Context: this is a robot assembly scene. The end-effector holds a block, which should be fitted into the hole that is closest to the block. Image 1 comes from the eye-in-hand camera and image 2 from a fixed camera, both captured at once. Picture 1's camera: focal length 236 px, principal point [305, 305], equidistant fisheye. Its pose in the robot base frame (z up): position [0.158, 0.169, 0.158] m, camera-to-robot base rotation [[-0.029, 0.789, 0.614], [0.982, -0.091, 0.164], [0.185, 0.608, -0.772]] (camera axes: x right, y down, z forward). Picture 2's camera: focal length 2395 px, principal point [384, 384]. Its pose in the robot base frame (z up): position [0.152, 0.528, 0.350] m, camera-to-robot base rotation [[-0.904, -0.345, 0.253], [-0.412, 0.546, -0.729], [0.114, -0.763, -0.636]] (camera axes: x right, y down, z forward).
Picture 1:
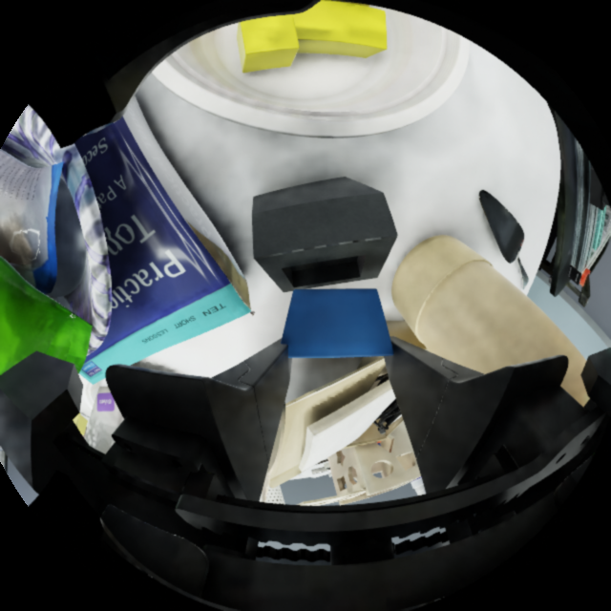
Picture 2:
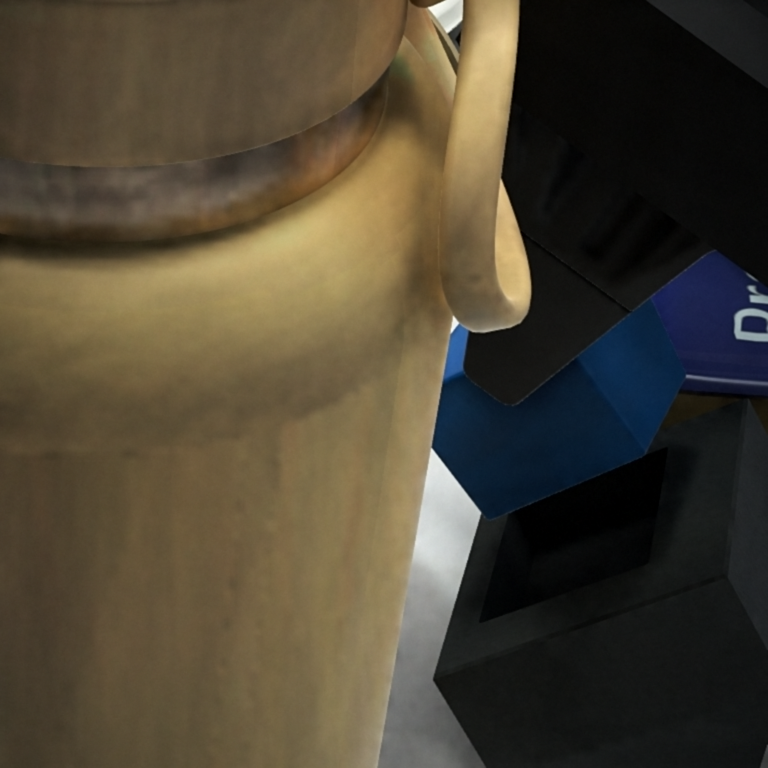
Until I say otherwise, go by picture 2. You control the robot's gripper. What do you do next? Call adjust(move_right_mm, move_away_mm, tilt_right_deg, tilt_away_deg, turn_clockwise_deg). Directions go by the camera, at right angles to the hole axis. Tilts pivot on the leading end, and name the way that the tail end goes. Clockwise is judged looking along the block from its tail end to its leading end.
adjust(-9.8, 5.8, 1, -8, -4)
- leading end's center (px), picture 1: [333, 295]
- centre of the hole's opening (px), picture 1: [325, 273]
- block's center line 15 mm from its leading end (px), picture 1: [333, 326]
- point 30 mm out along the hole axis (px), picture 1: [333, 326]
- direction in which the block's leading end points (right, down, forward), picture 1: [0.00, -0.99, 0.14]
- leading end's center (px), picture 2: [589, 448]
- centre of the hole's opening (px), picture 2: [575, 532]
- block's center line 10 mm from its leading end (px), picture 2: [562, 402]
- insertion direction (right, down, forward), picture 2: [0.48, 0.81, 0.34]
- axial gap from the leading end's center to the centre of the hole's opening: 16.1 mm
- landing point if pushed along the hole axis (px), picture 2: [628, 518]
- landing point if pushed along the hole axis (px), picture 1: [328, 265]
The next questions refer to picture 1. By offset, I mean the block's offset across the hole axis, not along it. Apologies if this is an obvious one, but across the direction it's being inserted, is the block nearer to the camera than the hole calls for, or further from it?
nearer
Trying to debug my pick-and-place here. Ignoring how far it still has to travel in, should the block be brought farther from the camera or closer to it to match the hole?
Farther
